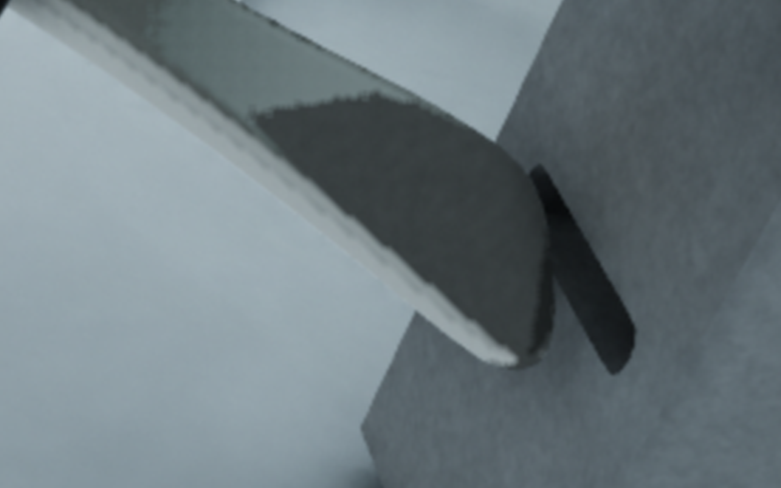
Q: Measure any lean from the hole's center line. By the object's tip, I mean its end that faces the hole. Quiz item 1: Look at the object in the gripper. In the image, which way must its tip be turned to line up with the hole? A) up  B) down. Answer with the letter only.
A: A
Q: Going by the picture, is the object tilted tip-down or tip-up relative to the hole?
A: tip-down
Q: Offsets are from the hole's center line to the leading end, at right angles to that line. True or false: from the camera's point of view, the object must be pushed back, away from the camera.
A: True
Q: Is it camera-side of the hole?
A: Yes.
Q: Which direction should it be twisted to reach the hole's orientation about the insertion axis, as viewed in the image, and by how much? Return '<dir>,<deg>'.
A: counterclockwise,17
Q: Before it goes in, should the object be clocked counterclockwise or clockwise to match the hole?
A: counterclockwise
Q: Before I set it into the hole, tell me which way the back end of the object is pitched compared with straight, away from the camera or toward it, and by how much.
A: Toward the camera by 6°
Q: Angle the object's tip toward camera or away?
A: toward
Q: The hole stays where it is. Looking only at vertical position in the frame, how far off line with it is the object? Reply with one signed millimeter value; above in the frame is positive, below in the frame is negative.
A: -1.9 mm
